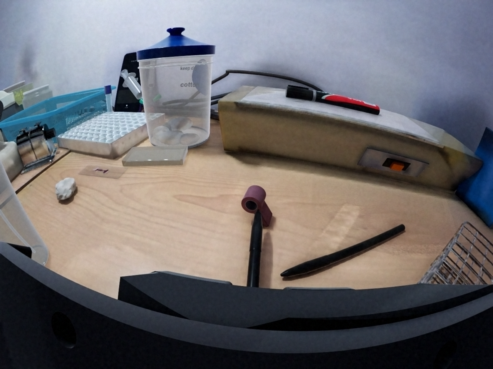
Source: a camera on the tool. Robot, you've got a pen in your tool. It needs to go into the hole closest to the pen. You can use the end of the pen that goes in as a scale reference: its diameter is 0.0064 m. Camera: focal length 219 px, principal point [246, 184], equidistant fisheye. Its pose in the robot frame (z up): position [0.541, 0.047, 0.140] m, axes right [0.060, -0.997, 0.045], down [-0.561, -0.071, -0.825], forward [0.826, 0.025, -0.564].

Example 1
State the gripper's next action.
Tilt the pen's back end 12° left, pivoting on its leading end. Shift the pen 6.7 mm left. Then push it straight in.
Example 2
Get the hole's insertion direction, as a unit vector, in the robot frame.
[0.97, -0.22, 0.00]
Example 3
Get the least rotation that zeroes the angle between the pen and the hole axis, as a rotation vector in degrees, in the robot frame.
[1, 3, -12]
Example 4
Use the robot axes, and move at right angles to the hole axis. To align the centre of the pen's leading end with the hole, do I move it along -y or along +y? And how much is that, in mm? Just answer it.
6.4 mm +y
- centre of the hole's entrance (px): [251, 205]
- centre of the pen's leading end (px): [258, 209]
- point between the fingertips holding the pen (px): [247, 327]
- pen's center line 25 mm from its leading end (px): [256, 233]
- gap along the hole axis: 2.1 mm
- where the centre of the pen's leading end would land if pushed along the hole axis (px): [258, 208]
